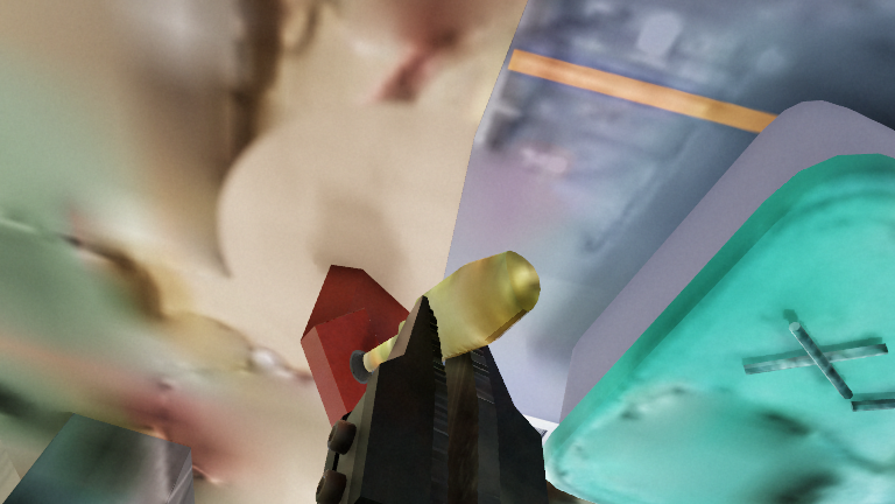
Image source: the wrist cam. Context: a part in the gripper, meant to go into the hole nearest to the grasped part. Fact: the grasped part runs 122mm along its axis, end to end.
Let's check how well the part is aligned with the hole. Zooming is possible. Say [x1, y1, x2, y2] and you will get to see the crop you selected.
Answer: [310, 300, 430, 420]
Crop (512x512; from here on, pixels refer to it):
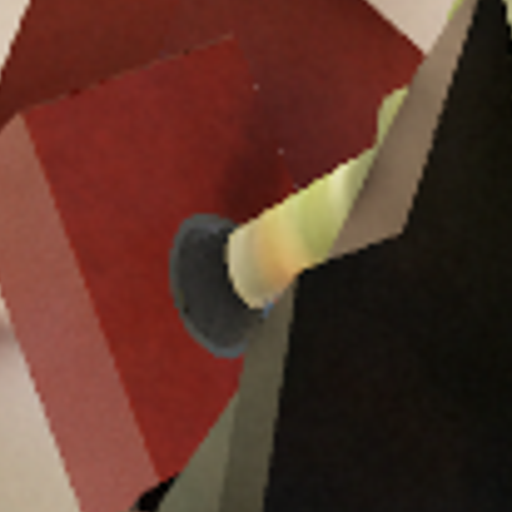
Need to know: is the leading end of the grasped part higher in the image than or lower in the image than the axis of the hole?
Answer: Higher
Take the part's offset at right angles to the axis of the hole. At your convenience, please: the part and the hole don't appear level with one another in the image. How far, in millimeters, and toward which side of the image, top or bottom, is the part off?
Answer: Toward the top, 1 mm
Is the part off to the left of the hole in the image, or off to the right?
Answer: It's off to the right.
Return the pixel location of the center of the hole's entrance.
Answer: (221, 283)
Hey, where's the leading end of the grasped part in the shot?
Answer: (248, 268)
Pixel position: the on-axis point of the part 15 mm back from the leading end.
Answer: (292, 247)
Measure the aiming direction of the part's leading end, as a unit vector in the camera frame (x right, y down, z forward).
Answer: [-0.34, 0.27, 0.90]
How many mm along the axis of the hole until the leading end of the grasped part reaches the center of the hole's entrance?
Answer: Hard to tell when looking along the axis: probably 0 to 13 mm. A look from the side would help.
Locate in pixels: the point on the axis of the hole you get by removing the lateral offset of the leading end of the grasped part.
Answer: (225, 281)
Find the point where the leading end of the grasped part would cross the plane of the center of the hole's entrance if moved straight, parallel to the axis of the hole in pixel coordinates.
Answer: (244, 270)
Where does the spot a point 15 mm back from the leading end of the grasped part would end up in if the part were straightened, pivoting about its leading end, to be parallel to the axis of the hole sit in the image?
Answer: (290, 251)
